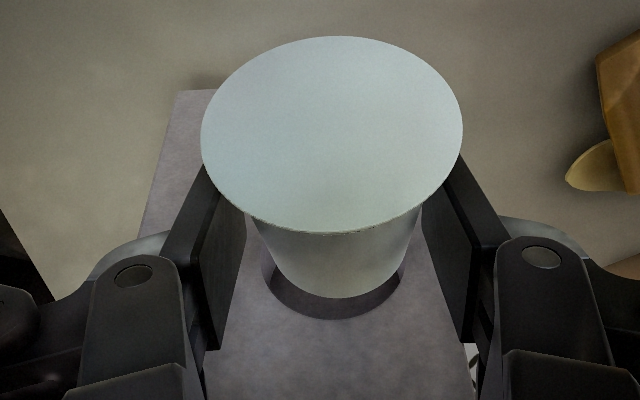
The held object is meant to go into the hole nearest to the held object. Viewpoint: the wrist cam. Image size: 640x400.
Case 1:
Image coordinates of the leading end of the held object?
(338, 233)
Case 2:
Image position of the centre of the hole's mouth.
(332, 252)
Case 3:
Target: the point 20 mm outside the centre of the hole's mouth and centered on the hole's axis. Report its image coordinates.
(330, 208)
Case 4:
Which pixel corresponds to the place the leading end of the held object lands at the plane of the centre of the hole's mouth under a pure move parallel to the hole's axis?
(338, 251)
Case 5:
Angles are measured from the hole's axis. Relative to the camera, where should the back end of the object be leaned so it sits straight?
Away from the camera
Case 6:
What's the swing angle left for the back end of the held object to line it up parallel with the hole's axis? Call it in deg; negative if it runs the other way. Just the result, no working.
-1
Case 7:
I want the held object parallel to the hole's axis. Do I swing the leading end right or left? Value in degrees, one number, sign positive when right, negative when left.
-1
